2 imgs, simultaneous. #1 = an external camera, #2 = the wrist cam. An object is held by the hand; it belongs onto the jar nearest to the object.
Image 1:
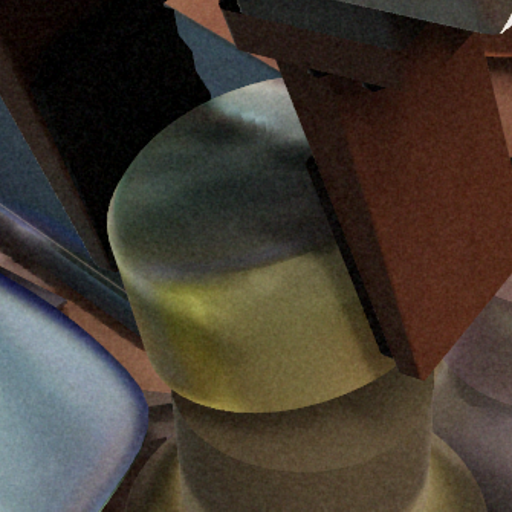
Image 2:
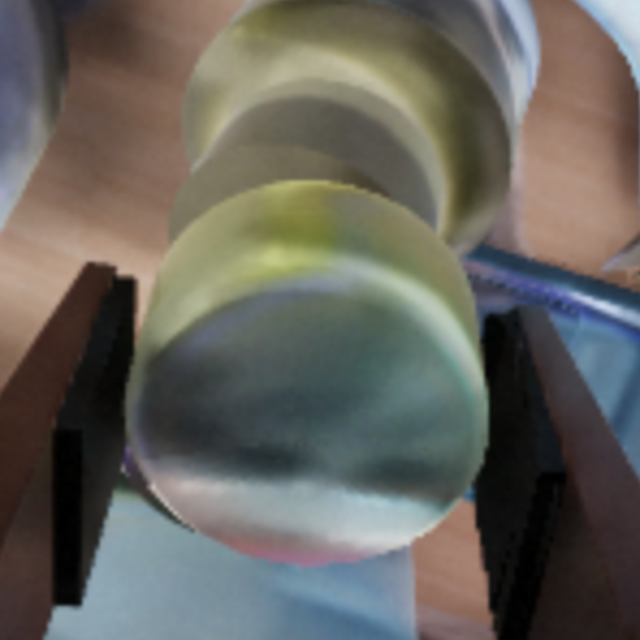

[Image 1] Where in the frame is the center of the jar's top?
(303, 373)
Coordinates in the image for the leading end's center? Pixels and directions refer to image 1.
(302, 293)
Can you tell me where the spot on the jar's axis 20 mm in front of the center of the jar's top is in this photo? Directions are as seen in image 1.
(301, 268)
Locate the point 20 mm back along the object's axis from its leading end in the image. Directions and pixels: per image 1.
(266, 185)
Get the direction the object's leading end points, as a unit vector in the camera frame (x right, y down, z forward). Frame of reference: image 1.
[0.22, 0.79, 0.58]
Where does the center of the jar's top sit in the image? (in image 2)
(292, 258)
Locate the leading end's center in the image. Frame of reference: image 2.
(311, 334)
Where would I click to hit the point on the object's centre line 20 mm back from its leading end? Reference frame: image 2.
(307, 423)
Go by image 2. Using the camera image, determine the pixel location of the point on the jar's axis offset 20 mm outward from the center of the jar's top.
(253, 345)
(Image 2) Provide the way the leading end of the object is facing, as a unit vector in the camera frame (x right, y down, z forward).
[0.05, -0.49, 0.87]
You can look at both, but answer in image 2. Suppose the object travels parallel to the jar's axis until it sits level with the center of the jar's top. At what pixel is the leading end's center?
(324, 301)
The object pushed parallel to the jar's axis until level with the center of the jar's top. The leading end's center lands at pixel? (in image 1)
(302, 333)
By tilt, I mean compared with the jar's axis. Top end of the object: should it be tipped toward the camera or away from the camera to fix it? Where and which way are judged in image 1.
toward
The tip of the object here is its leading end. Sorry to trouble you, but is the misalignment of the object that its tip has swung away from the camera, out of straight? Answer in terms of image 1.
No
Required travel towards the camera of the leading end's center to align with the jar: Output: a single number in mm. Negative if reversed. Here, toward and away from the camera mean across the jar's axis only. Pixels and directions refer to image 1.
8.5
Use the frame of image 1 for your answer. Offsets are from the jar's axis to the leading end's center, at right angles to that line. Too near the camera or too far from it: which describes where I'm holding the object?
Too far from it.
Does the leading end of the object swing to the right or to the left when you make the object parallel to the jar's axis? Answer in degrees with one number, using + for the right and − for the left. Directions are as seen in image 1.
-14
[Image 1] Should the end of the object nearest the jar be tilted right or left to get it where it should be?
left
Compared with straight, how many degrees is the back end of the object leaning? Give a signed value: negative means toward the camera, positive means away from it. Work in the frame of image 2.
-10°
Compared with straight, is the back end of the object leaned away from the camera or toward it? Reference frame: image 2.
Toward the camera
